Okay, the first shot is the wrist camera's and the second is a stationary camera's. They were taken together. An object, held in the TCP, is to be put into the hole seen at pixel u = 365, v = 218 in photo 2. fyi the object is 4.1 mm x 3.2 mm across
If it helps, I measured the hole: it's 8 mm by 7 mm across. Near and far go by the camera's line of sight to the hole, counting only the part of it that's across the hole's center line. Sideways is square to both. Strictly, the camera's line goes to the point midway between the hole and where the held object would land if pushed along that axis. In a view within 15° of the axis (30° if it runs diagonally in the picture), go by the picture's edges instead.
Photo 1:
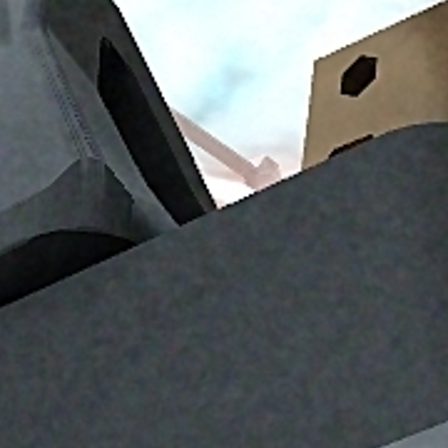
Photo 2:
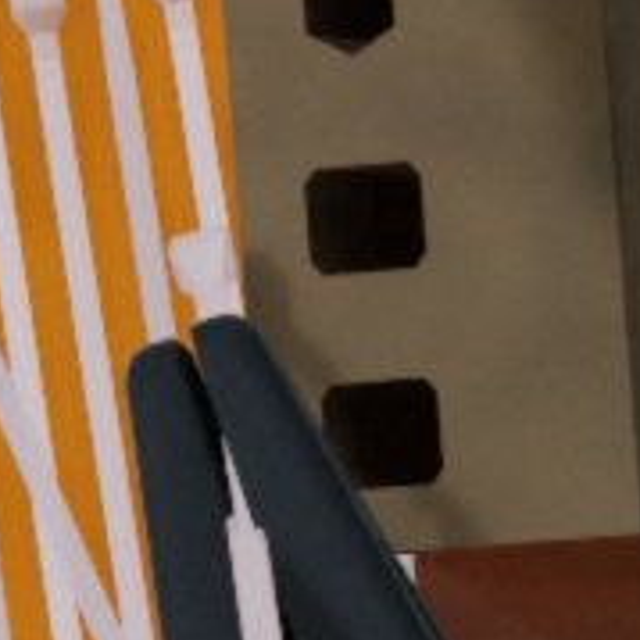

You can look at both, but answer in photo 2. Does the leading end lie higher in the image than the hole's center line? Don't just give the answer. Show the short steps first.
Leading end at [202, 251], hole at [365, 218]
Gap along the axis ≈ 4.7 mm
Pushed straight in, it lands at [223, 251]
Its miss has a component of 39.2 px toward the bottom of the picture
Scale that way ≈ 15.13 px/mm
Offset = 39.2 / 15.13 = 2.6 mm
=> No

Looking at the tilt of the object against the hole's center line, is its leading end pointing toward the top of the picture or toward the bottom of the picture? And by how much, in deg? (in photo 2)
14 deg up

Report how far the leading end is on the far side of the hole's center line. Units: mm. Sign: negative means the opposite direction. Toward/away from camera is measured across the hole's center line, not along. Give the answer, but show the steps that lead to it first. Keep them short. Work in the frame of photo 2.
Photo 2: leading end at [202, 251], hole at [365, 218]
Photo 1: leading end at [267, 178], hole at [349, 163]
Let g be the gap along the axis, d the offset away from photo 2's camera, and s the offset downward in photo 2
s ≈ 2.6 mm
In photo 2 it looks 10.6 mm out along the axis: 0.29 g + 0.96 d - 0.01 s = 10.6
In photo 1 it looks 7.4 mm out along the axis: 0.8 g + 0.48 d - 0.37 s = 7.4
Solving: g = 4.7 mm, d = 9.7 mm
=> 9.7

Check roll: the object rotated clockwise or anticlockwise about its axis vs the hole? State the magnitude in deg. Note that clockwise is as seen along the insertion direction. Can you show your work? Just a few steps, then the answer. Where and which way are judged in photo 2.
Across its leading end, its midline runs from [172, 259] to [232, 242]
Matched to the hole, that would run from [171, 254] to [233, 247]
So it's rolled about 10° anticlockwise
=> 10 deg anticlockwise

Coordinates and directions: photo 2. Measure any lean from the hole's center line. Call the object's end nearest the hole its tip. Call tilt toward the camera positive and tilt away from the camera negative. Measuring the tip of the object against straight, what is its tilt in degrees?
-20°

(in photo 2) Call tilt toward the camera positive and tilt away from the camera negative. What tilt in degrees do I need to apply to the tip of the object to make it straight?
+20°
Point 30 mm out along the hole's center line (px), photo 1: [189, 45]
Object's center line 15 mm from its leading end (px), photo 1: [217, 143]
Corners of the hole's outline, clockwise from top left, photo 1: [328, 151], [376, 131], [372, 177], [324, 195]
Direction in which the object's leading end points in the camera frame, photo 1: [0.48, 0.31, 0.82]
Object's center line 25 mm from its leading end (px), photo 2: [216, 345]
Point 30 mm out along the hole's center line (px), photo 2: [228, 211]
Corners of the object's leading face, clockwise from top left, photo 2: [165, 237], [225, 220], [238, 264], [179, 282]
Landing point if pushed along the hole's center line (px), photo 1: [291, 195]

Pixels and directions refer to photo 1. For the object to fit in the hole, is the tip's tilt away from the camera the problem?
Yes

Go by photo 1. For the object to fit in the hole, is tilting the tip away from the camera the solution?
No
